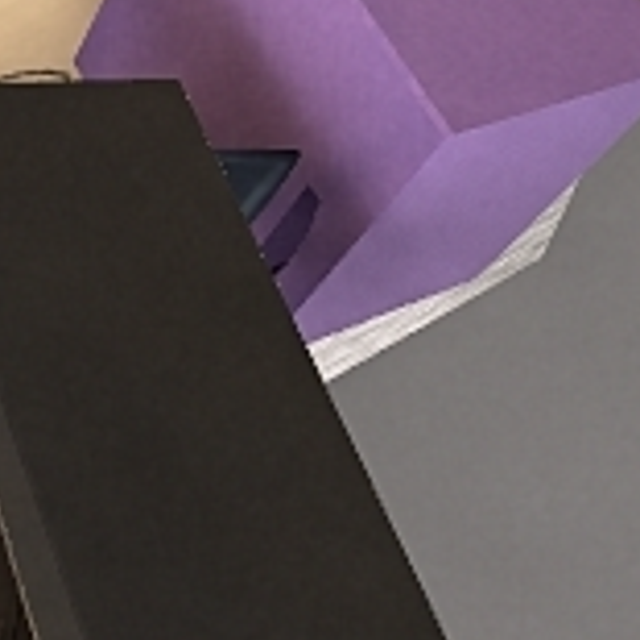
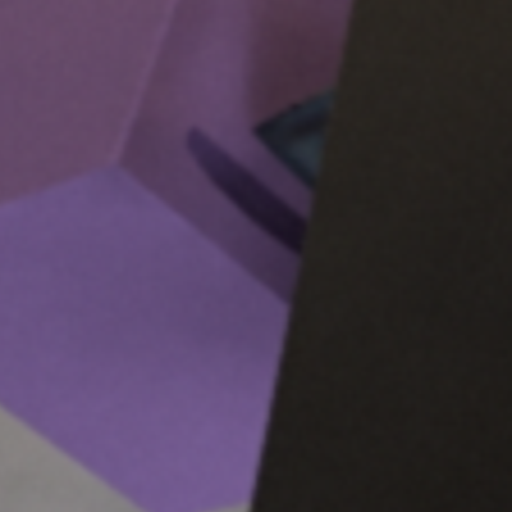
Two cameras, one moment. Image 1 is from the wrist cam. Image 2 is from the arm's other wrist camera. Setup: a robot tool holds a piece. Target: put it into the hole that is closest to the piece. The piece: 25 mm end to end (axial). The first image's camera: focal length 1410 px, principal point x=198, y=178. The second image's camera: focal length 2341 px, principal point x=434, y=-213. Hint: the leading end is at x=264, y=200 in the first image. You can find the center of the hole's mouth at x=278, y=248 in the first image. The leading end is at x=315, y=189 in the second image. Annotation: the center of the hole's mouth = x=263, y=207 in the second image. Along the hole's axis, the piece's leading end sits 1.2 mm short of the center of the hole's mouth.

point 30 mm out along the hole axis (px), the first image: x=18, y=334
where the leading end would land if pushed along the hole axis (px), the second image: x=304, y=192
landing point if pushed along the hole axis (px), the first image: x=274, y=197
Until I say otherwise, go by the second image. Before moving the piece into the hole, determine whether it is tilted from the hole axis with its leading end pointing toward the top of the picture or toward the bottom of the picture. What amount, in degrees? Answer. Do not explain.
down, 8 degrees
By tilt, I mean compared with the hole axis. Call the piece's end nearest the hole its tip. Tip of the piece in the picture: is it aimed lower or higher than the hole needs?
lower
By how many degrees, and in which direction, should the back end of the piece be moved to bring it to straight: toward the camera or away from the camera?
12°, toward the camera
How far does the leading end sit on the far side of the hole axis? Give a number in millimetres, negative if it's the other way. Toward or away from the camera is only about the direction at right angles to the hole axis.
+5.2
